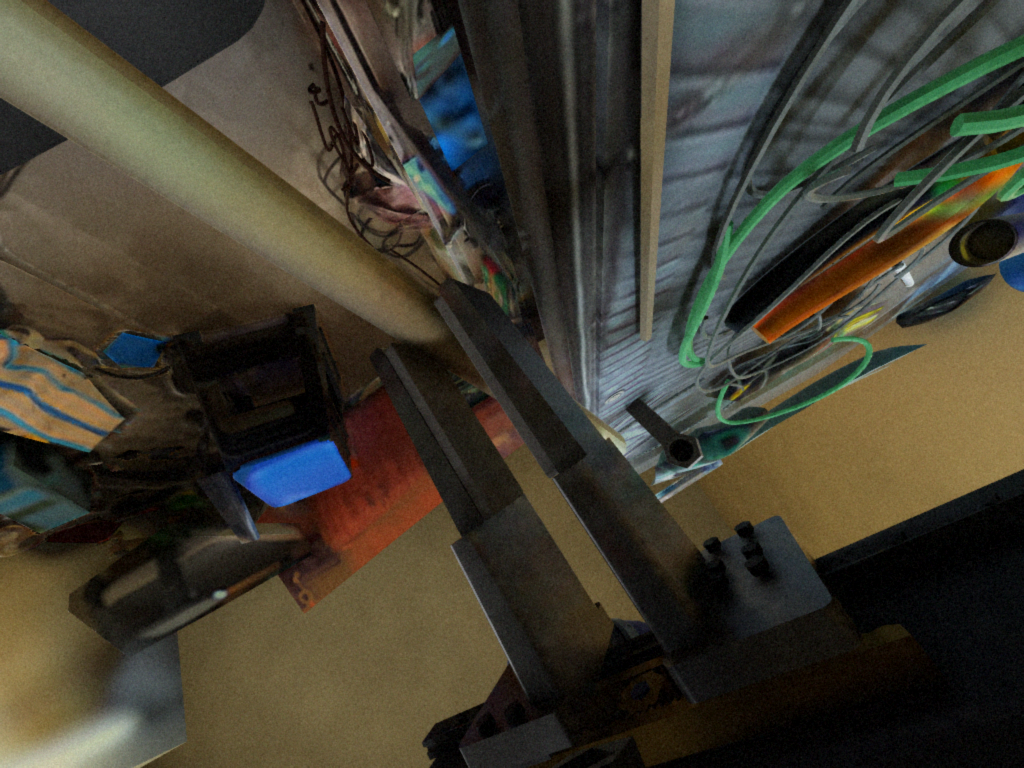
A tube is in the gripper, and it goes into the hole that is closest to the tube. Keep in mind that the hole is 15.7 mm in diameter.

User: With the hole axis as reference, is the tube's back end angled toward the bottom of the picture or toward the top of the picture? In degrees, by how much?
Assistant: Up, 16.6°

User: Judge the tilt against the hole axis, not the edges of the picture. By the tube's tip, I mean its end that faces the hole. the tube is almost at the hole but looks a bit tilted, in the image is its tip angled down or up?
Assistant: its tip is angled down.

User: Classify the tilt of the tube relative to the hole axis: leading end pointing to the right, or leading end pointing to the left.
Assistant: Right

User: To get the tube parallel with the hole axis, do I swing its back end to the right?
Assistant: Yes

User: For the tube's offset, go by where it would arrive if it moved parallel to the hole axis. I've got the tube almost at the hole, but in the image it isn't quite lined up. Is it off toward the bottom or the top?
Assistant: bottom

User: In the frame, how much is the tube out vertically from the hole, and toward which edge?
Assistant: 3.8 mm, toward the bottom edge

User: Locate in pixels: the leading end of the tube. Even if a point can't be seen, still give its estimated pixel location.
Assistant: x=610, y=448

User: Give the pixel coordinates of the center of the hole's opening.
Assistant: x=681, y=450

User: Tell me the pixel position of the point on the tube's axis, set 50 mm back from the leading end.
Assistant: x=543, y=402

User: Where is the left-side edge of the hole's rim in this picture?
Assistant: x=669, y=450

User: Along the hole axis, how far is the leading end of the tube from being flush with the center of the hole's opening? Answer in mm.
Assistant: Unclear from nearly end-on: roughly 119 to 151 mm. A side view would help.

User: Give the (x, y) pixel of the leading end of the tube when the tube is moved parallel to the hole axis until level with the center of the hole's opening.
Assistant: x=661, y=455

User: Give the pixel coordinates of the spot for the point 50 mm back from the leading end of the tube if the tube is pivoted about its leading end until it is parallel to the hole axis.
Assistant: x=569, y=443
